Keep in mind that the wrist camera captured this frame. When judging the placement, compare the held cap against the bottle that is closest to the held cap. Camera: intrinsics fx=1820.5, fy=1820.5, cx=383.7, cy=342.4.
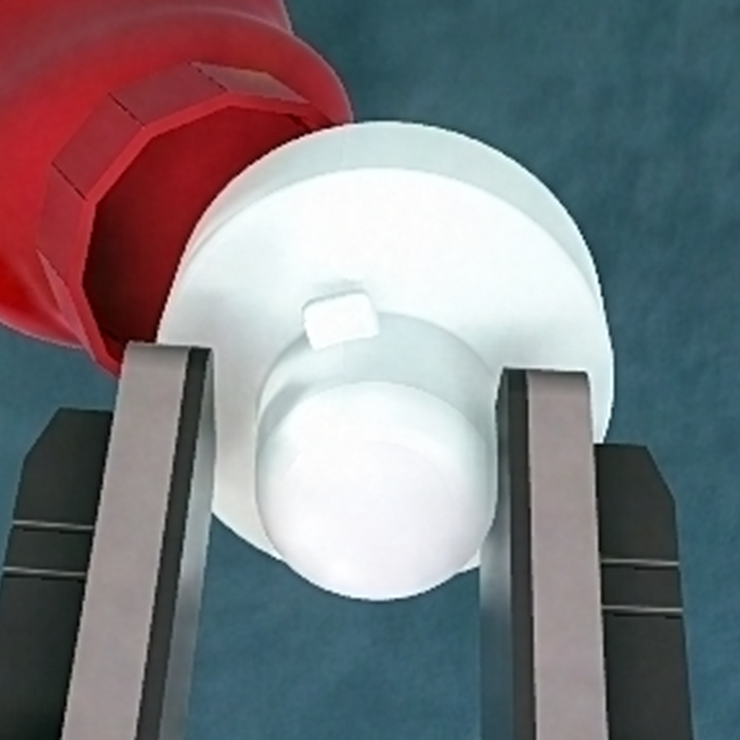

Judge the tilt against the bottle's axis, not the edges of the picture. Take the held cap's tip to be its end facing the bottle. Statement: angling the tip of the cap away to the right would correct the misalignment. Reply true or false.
false
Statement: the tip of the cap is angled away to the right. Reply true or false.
true
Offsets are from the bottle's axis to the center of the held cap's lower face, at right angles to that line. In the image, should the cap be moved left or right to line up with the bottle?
Left
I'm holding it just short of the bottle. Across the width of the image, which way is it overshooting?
To the right.
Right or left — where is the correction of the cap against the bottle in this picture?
Left
